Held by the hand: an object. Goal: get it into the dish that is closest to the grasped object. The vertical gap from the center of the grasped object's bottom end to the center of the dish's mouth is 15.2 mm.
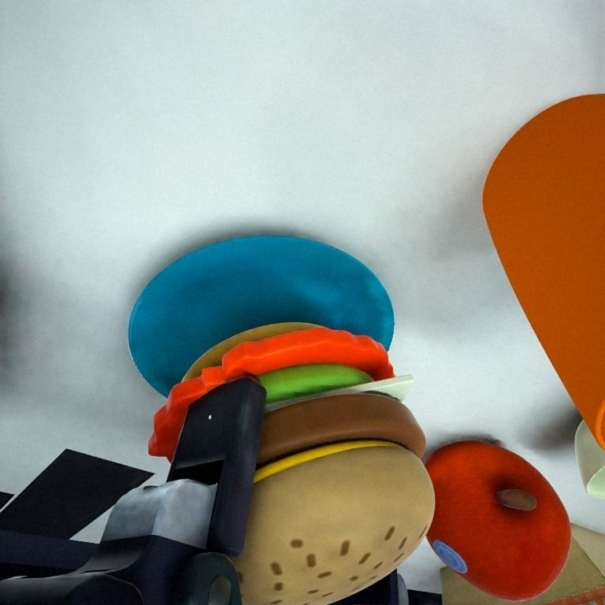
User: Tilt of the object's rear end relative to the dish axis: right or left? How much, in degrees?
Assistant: 9° right

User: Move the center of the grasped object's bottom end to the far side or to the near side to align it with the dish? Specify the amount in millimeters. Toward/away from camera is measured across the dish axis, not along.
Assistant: 1 mm to the far side

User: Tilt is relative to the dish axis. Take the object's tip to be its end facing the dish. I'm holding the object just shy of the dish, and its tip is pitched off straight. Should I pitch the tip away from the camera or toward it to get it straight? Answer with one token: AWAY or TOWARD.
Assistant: AWAY

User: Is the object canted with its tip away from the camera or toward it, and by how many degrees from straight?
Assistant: Tip toward the camera, 5°
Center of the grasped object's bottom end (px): (268, 377)
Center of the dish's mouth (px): (267, 348)
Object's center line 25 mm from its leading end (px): (286, 443)
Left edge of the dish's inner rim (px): (144, 358)
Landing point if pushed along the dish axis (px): (265, 345)
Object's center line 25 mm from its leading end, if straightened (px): (273, 442)
